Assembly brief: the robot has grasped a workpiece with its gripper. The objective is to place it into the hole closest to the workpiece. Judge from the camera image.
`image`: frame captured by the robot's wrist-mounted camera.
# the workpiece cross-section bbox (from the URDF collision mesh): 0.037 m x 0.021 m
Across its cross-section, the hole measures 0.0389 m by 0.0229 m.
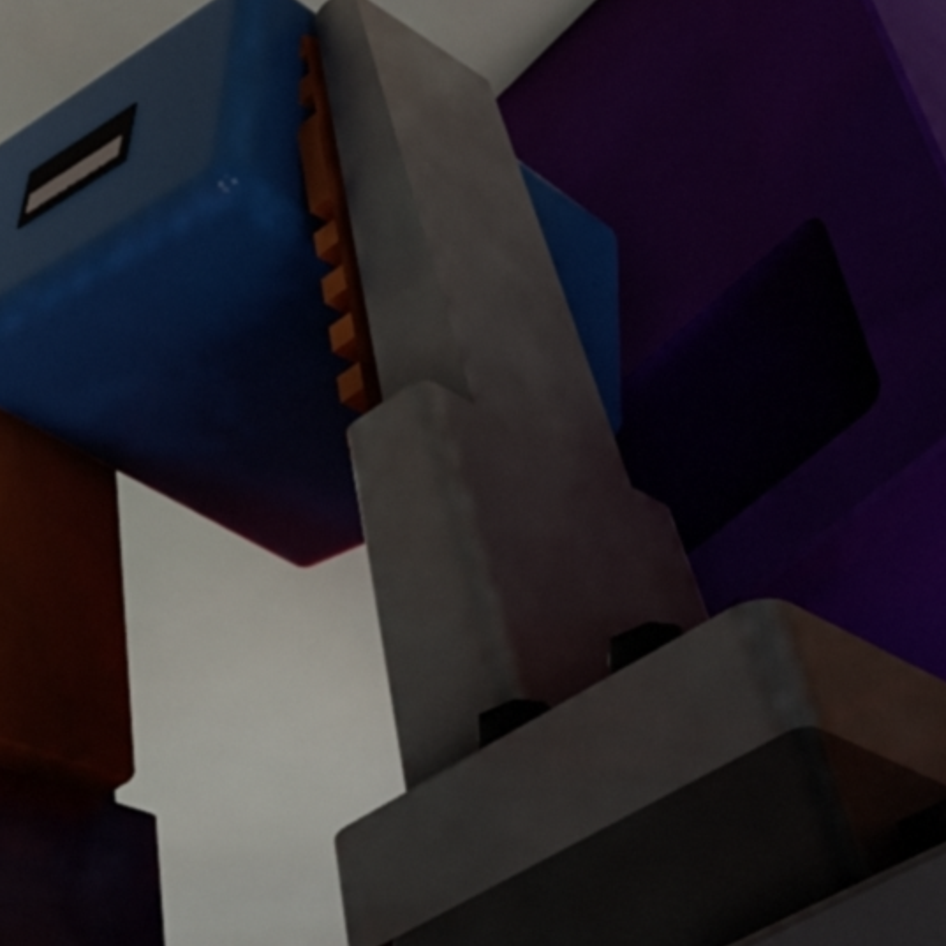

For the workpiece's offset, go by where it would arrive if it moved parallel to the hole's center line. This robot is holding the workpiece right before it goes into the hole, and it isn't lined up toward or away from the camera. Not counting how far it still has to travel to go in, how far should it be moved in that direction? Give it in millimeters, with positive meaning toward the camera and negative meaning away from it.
+11.2 mm
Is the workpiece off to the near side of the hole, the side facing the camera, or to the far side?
far
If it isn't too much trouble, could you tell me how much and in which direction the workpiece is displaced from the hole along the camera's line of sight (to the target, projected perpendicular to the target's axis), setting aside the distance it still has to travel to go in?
11.2 mm away from the camera
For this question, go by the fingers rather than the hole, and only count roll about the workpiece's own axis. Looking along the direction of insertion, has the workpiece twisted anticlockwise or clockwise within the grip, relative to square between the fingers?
clockwise
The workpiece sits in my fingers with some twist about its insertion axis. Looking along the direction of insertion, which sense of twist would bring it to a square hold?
Counterclockwise
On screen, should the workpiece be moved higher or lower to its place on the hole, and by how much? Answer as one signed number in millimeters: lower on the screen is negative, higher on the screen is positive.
+7.4 mm
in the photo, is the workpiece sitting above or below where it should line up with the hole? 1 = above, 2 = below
2
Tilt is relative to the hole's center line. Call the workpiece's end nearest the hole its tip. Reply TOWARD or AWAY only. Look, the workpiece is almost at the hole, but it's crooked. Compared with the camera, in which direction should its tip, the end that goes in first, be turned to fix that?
TOWARD
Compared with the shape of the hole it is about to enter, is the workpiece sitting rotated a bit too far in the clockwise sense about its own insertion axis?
Yes
